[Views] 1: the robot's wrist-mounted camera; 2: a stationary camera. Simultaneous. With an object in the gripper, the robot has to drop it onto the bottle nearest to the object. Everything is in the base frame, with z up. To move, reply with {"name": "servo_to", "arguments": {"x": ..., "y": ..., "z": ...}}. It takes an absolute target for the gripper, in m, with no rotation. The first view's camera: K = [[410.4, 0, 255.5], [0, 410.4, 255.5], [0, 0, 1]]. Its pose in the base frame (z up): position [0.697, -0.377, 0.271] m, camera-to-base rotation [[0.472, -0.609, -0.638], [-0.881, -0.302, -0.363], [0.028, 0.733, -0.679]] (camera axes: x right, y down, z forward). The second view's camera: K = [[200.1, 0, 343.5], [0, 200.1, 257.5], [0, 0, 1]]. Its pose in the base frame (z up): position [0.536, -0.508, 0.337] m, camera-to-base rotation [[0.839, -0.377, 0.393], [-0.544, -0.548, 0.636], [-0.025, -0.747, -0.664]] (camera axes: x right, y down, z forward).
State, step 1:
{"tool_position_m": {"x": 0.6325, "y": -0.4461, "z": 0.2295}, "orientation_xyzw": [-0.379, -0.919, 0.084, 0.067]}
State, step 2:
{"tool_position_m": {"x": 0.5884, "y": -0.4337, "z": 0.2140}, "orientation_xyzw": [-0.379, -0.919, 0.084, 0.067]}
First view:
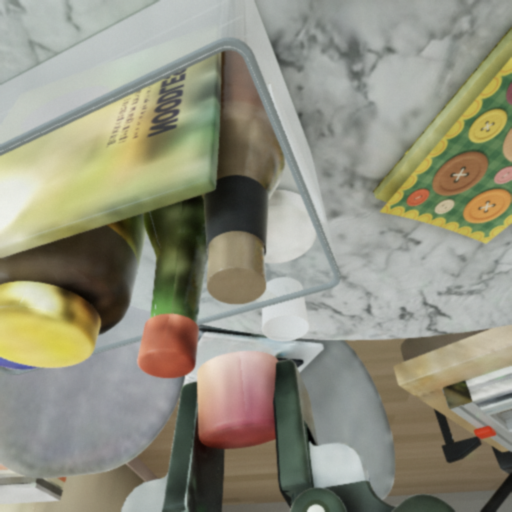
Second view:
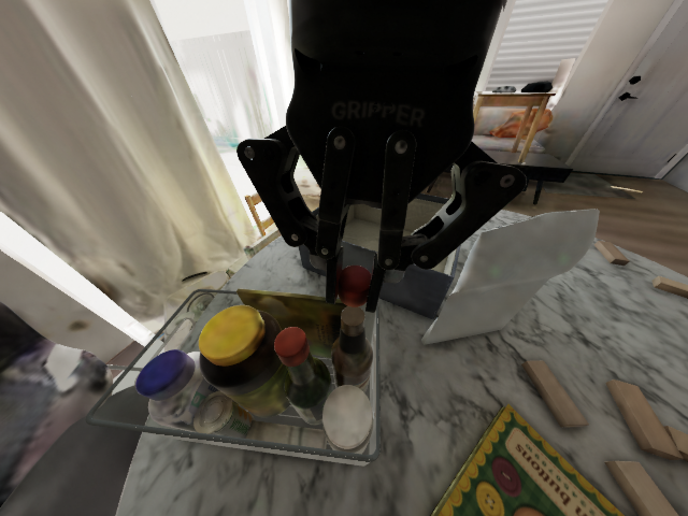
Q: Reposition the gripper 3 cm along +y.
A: {"name": "servo_to", "arguments": {"x": 0.5884, "y": -0.4037, "z": 0.2140}}

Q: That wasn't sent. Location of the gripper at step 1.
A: {"x": 0.6325, "y": -0.4461, "z": 0.2295}
